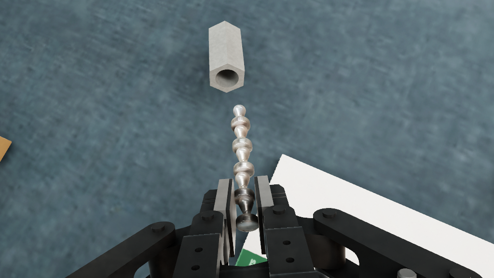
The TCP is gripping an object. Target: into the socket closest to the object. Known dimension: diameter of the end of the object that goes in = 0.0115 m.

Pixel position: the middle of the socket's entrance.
[227, 78]
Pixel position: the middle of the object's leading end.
[239, 107]
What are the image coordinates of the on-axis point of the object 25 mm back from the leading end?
[241, 139]
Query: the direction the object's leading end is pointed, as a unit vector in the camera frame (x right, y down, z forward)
[-0.06, -0.78, 0.63]
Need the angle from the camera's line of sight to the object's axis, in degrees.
46
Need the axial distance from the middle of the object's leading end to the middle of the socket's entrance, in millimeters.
26.5
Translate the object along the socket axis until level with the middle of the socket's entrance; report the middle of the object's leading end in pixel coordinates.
[236, 78]
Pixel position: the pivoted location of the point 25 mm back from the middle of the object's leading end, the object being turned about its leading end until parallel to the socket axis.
[242, 139]
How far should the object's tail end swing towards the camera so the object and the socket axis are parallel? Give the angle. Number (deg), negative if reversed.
0
